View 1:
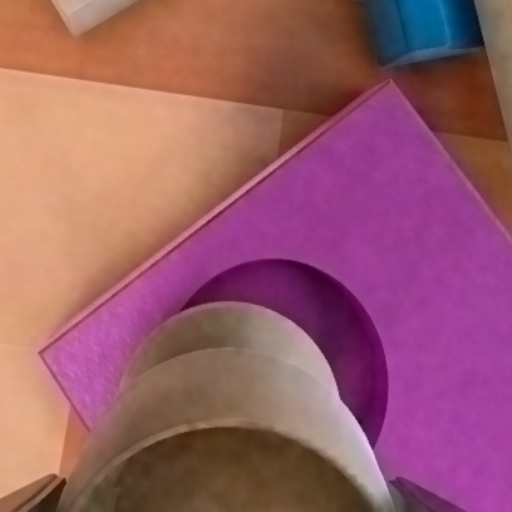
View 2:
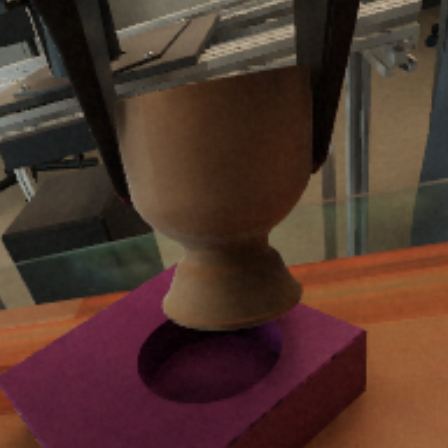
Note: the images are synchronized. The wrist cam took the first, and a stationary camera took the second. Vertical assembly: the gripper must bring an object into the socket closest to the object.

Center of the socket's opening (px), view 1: (274, 382)
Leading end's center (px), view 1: (228, 412)
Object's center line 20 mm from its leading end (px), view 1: (227, 466)
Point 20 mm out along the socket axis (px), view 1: (288, 402)
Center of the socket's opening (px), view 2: (207, 348)
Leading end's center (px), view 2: (231, 301)
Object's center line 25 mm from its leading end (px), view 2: (222, 217)
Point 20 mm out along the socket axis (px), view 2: (193, 297)
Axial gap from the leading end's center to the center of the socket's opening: 13.9 mm
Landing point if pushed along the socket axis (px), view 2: (238, 336)
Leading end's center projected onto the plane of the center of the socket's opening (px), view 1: (222, 398)
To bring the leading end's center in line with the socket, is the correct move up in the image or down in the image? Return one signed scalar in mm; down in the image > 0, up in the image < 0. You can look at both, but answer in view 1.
-2.7
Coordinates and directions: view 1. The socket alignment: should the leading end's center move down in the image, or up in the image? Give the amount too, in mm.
2.7 mm up
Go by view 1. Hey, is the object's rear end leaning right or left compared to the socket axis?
Left
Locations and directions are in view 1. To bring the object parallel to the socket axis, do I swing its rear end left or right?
Right
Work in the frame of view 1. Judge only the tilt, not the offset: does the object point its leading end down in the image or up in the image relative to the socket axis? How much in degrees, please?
12° up
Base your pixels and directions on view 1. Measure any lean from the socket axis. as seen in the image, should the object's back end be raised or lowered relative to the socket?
it should be raised.
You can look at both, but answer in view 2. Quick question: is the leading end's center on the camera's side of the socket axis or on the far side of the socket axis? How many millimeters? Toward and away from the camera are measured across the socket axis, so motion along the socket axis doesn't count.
2.3 mm to the far side
